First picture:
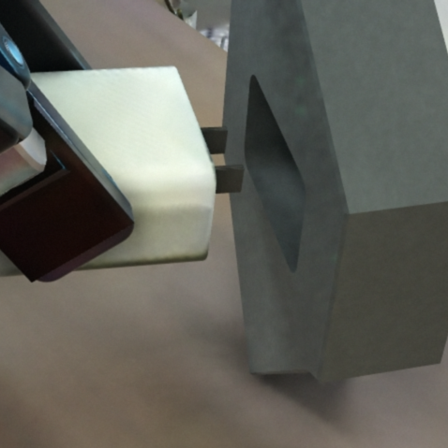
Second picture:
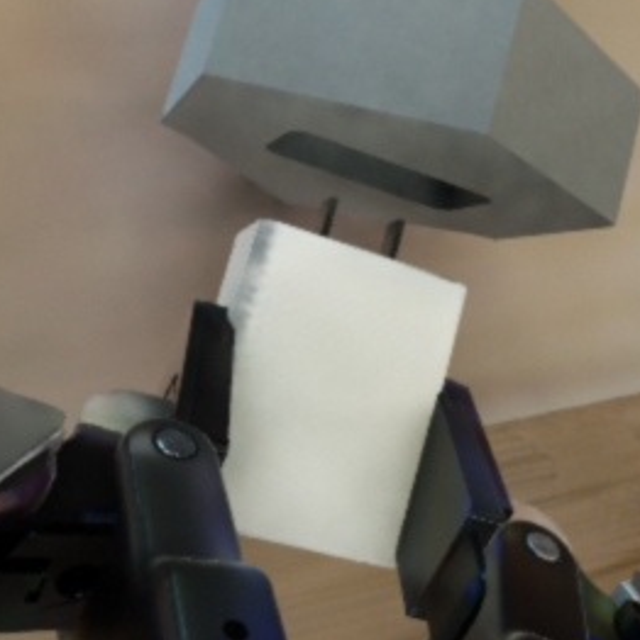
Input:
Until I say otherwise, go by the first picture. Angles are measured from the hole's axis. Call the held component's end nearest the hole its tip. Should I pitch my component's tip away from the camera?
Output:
No.
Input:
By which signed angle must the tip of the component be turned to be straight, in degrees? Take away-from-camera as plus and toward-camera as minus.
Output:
-2°
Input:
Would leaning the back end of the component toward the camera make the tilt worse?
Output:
Yes
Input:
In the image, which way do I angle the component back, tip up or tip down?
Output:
Tip up
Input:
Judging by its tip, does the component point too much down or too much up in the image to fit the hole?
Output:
down
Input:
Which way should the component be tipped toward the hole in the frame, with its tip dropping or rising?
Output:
rising
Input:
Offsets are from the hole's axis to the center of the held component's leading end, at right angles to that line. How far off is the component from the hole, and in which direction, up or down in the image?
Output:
3.5 mm up
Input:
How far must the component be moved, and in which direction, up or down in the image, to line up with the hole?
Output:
3.5 mm down
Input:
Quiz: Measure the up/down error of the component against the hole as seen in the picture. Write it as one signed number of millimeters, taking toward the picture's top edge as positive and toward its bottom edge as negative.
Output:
+3.5 mm
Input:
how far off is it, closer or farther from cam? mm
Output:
closer, 1.1 mm
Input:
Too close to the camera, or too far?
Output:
Too close.
